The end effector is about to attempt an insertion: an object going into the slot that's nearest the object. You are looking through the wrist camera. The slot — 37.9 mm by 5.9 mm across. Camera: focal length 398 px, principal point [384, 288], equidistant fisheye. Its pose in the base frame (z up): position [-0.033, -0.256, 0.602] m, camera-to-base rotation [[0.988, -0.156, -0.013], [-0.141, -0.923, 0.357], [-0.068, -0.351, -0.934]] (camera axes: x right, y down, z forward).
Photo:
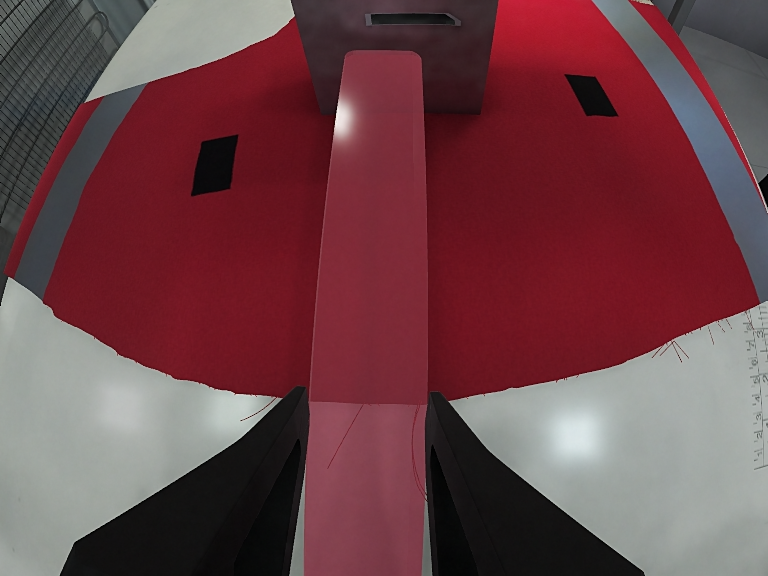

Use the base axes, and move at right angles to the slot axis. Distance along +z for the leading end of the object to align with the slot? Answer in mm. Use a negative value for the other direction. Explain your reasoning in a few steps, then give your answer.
Move right ≈ 12.8 mm, along [0.98, -0.19, -0.08]
Move to the far side ≈ -14.9 mm, along [-0.08, 0.01, -1.00]
z: 12.8 × -0.08 + -14.9 × -1.0 = 13.9 mm
So: 13.9
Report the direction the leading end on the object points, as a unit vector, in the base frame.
[0.17, 0.98, 0.03]
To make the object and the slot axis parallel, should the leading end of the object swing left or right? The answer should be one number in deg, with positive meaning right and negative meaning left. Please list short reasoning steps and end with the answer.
Leading end at [383, 52]
50 mm back along its center line: [379, 129]
If it were straight, that would be at [377, 127]
The difference has a component of 2.3 px right
At about 2.61 px/mm, that's 2.3 / 2.61 = 0.9 mm
Its tail end leans asin(0.9 / 50) = 1° that way, so its leading end points left
So: 1
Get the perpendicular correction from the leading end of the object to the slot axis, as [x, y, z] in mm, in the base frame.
[13.7, -2.6, 13.8]
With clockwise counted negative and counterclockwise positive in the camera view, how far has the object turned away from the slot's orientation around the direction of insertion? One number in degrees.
-3°
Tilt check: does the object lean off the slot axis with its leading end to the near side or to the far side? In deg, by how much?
2 degrees to the near side
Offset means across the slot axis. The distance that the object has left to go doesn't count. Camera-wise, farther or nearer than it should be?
Farther
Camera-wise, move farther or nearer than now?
Nearer
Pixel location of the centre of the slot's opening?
[413, 18]
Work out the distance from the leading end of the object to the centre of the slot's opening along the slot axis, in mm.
8.3
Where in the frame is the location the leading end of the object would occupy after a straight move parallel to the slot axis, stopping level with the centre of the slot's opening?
[384, 42]
